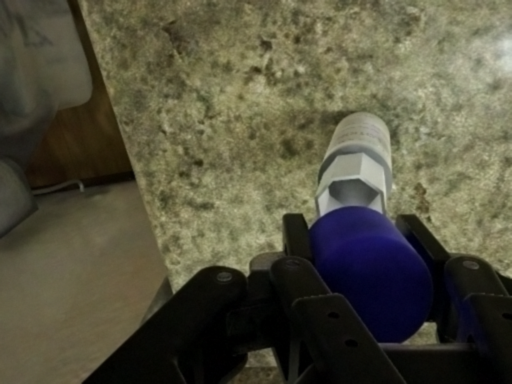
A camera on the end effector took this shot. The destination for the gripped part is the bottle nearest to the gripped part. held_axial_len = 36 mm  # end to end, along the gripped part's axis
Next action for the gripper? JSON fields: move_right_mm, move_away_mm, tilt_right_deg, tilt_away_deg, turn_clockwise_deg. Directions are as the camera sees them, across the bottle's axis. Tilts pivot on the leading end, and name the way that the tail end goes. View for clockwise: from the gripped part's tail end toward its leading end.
{"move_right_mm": -2.9, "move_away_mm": -3.6, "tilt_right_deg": -13, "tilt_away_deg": 7, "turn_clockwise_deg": 0}
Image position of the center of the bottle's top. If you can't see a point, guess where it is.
(349, 208)
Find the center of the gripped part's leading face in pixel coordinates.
(351, 254)
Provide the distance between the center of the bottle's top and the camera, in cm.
19.5 cm
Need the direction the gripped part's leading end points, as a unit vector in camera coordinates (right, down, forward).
[0.01, -0.25, 0.97]
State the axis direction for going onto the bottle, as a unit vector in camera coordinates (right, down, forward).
[0.24, -0.35, 0.90]
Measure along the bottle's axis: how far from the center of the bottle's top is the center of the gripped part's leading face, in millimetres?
33 mm
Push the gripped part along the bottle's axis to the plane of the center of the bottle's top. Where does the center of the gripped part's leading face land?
(355, 217)
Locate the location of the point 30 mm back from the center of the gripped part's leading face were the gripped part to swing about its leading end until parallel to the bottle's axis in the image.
(346, 303)
